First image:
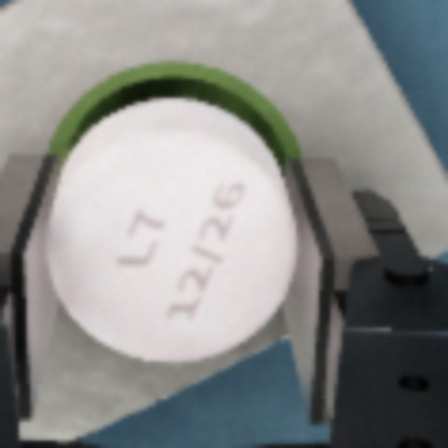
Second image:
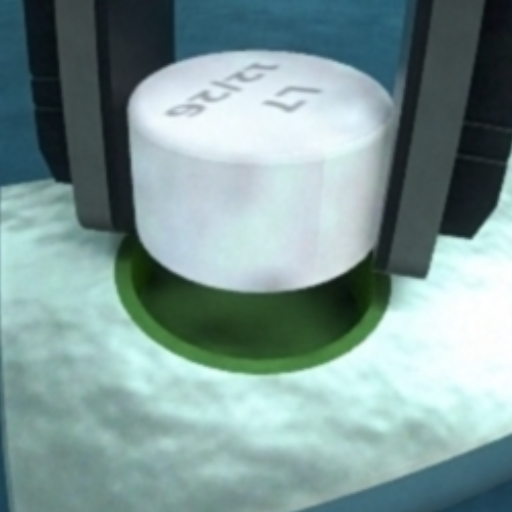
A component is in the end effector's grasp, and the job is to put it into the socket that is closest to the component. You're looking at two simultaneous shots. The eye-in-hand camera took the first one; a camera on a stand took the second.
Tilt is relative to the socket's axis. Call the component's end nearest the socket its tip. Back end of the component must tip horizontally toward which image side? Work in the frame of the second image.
Right

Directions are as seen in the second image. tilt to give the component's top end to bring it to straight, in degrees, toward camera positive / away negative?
+3°
